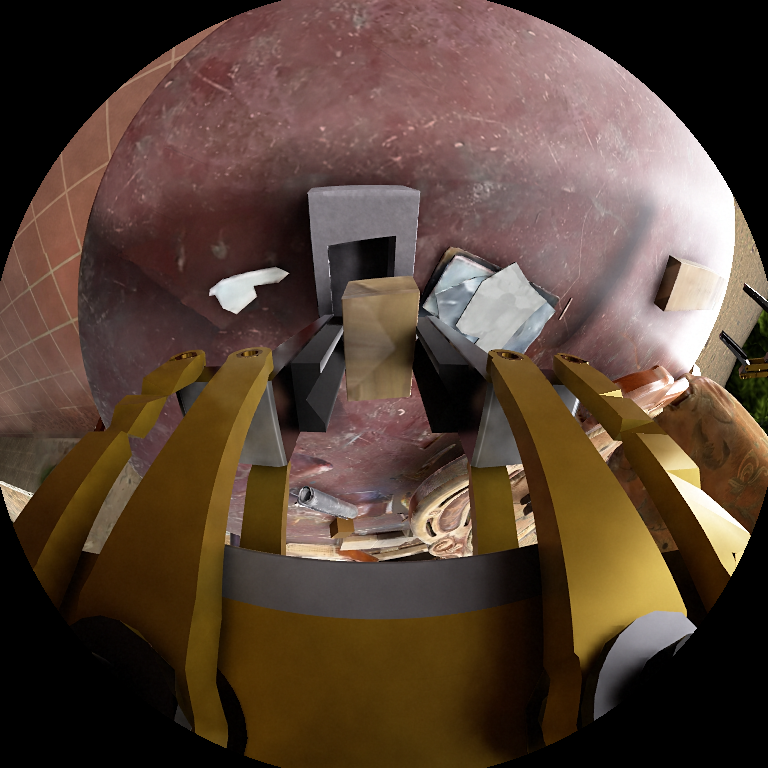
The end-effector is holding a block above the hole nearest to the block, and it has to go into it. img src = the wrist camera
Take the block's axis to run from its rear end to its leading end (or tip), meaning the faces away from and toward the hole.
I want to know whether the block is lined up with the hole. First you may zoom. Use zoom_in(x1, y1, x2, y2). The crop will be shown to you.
zoom_in(220, 170, 500, 450)
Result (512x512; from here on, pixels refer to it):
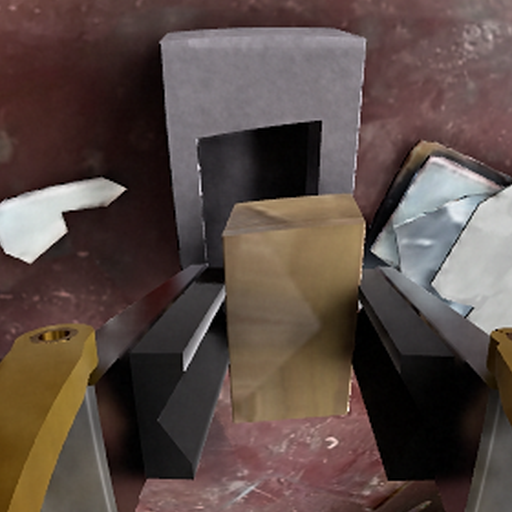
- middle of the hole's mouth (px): (260, 218)
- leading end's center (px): (291, 284)
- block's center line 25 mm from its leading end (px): (291, 327)
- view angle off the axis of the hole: 26 deg
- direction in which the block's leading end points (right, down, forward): [-0.02, -0.58, 0.81]
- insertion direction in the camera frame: [-0.17, -0.70, 0.69]
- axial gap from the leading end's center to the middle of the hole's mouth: 8.7 mm
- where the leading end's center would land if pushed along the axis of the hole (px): (286, 268)
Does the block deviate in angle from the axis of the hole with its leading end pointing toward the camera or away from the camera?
away
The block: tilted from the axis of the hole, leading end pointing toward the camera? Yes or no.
no
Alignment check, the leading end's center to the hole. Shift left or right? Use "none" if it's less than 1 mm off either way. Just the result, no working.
left
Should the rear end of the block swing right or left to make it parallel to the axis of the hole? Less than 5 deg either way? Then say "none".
right
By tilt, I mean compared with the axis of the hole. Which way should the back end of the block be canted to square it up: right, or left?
It should be canted right.
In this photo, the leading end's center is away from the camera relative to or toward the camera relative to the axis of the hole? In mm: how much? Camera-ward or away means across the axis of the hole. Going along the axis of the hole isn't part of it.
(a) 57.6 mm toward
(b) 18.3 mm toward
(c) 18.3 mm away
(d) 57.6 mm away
c
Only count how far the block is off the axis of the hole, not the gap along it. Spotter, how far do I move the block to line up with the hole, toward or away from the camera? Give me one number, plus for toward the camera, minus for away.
+18.3 mm
